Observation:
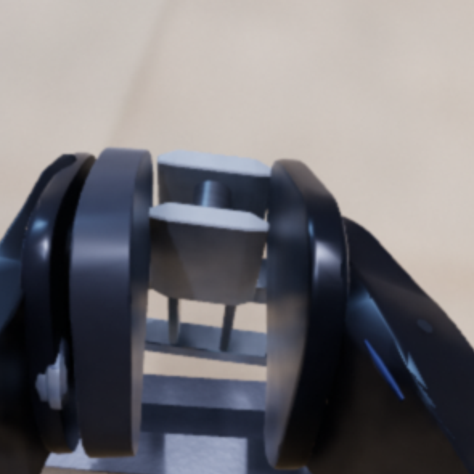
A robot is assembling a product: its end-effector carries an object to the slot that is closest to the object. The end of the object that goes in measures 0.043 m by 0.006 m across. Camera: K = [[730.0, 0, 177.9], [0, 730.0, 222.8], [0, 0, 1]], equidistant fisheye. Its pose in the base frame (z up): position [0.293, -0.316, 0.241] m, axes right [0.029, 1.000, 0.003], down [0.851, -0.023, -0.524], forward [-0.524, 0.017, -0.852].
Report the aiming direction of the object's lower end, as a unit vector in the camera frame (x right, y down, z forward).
[-0.01, 0.52, 0.85]
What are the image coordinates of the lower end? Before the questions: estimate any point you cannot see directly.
(198, 351)
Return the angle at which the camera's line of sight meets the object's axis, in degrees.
21°
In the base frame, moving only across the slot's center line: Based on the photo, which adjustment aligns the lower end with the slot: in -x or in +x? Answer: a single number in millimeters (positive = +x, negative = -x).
12.2
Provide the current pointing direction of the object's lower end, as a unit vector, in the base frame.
[0.00, 0.00, -1.00]
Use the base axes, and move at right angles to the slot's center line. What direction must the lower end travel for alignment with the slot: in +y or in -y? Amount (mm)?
-y, 2.1 mm
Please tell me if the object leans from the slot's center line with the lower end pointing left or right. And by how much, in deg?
0°
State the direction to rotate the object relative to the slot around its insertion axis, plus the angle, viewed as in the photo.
counterclockwise, 4°
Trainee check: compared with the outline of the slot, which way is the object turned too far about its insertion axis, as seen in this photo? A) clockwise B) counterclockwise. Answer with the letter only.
A
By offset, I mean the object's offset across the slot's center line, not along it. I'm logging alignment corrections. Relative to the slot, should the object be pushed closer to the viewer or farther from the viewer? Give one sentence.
It should be pushed closer to the viewer.
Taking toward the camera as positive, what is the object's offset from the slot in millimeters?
-12.3 mm
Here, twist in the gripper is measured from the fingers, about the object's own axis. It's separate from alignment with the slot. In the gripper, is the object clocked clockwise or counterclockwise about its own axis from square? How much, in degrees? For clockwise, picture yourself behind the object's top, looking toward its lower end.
clockwise, 5°
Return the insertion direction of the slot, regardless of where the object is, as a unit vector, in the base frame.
[0.00, 0.00, -1.00]
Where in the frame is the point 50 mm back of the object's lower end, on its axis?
(207, 241)
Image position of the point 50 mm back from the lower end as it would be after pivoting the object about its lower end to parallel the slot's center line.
(206, 241)
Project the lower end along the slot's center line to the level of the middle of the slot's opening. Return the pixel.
(196, 372)
